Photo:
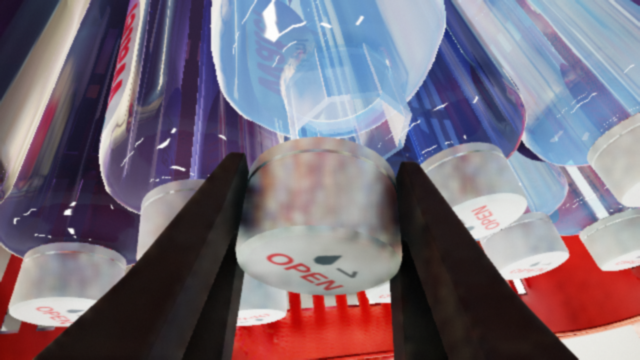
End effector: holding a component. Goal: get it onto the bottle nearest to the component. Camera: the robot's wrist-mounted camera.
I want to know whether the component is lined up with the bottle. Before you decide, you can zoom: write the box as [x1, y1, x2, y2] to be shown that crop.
[150, 10, 460, 320]
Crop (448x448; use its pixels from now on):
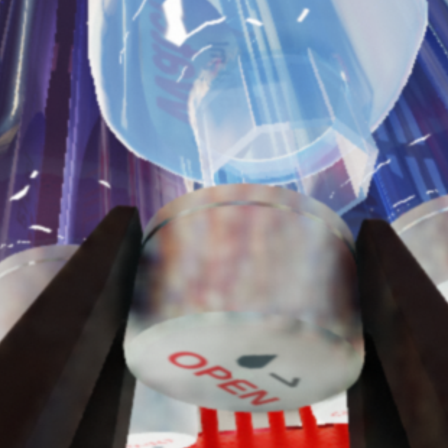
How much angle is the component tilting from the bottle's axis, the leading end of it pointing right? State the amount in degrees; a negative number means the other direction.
10.3
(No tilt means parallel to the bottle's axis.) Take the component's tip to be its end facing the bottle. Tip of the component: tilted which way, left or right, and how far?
10.3° to the right
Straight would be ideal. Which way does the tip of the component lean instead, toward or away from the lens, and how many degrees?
Away from the lens, 3.7°
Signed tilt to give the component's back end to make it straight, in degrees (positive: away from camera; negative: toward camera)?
+3.7°
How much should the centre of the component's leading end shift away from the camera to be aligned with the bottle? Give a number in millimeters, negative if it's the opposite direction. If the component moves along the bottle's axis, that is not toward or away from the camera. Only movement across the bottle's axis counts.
-6.8
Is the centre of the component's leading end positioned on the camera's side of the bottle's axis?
no
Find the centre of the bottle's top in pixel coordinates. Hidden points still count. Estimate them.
(290, 186)
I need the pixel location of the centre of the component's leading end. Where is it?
(248, 254)
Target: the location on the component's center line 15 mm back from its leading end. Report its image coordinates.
(244, 343)
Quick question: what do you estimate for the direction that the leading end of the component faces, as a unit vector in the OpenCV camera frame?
[0.04, -0.80, 0.60]
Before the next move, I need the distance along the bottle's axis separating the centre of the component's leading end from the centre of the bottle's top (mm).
5.5 mm
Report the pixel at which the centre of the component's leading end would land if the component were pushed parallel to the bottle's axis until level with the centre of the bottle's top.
(243, 226)
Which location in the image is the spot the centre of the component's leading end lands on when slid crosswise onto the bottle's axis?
(297, 215)
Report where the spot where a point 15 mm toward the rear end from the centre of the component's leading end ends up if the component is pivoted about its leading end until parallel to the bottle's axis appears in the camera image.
(264, 343)
